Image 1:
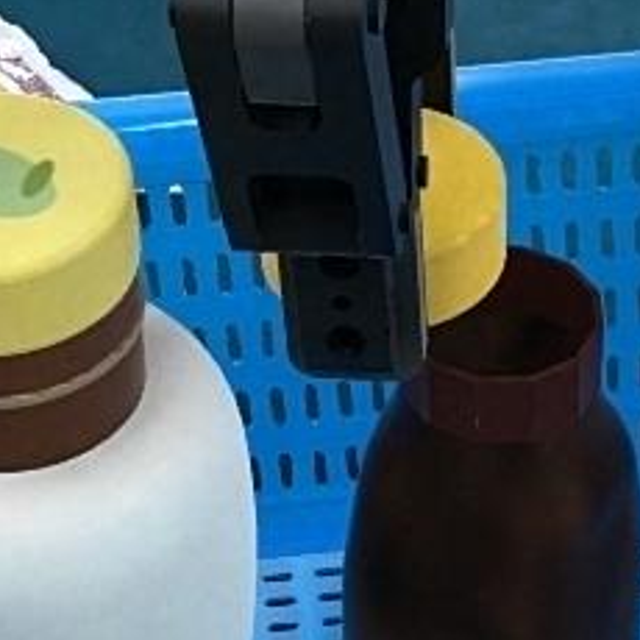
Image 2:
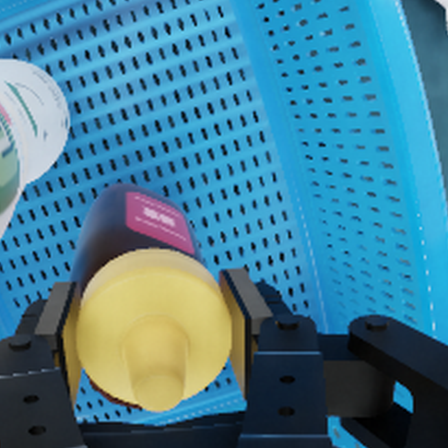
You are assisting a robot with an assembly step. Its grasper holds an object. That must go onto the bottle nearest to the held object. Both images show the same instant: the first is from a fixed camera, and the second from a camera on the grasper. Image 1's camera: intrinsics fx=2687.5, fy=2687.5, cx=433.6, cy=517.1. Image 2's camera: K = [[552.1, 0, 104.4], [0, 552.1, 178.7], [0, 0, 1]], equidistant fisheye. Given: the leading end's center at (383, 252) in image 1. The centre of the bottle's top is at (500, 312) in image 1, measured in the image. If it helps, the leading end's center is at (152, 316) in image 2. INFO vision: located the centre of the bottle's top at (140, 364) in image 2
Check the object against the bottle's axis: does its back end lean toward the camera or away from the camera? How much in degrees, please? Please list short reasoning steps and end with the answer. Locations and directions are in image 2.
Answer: If it were straight, the object would be seen about 27° from end-on
It's seen about 26° from end-on
Its back end leans 27 - 26 = 1° toward the camera, so its leading end points away from the camera
=> toward, 1°

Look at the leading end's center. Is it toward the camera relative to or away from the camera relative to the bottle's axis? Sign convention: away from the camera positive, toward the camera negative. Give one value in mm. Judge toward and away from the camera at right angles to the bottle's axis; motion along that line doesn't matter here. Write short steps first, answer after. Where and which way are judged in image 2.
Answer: Image 2: leading end at (152, 316), bottle at (140, 364)
Image 1: leading end at (383, 252), bottle at (500, 312)
Let g be the gap along the axis, d the offset away from image 2's camera, and s the offset to the right in image 2
s ≈ 4.3 mm
In image 2 it looks -13.5 mm out along the axis: 0.52 g + 0.85 d - 0.02 s = -13.5
In image 1 it looks 9.6 mm out along the axis: 0.75 g - 0.06 d + 0.66 s = 9.6
Solving: g = 7.4 mm, d = -20.3 mm
=> -20.3
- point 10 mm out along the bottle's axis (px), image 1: (501, 266)
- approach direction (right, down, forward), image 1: [0.00, 0.69, 0.72]
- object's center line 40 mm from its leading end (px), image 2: (158, 394)
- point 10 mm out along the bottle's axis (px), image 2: (141, 381)
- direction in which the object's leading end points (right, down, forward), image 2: [0.04, -0.20, 0.98]
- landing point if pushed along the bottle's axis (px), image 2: (151, 305)
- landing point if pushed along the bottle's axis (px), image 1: (384, 285)

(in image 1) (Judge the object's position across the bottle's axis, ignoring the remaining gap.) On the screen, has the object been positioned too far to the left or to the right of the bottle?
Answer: It has been positioned too far to the left.

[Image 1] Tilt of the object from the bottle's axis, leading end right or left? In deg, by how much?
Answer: right, 1°

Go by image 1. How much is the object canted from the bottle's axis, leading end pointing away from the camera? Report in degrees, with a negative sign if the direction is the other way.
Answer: 0
